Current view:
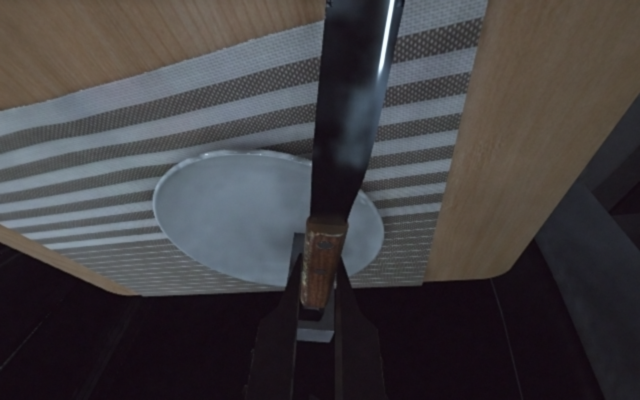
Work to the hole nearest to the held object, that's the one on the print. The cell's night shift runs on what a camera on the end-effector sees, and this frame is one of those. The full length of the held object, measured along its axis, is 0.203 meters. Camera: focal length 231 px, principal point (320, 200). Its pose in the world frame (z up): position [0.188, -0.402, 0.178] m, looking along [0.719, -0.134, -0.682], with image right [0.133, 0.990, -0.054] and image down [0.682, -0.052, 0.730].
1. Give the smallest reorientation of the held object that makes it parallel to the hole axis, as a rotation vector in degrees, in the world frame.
[-1, -4, 0]
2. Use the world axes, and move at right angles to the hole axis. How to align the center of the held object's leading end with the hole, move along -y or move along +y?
-y
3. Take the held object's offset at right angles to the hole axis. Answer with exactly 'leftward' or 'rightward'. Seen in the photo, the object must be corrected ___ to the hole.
leftward
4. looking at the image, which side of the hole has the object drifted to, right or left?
right
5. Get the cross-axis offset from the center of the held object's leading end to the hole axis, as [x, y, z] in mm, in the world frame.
[-0.7, -3.3, -0.5]
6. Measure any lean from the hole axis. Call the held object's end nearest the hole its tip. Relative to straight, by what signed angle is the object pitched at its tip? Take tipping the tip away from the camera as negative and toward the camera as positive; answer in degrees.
-5°
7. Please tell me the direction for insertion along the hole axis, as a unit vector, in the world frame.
[0.98, -0.21, 0.00]
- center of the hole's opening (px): (308, 308)
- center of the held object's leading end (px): (314, 298)
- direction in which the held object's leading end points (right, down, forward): [-0.07, 0.62, 0.78]
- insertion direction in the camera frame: [-0.08, 0.68, 0.73]
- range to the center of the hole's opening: 19.6 cm
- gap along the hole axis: 23.3 mm
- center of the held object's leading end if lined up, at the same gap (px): (309, 297)
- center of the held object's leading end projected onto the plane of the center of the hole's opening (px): (312, 309)
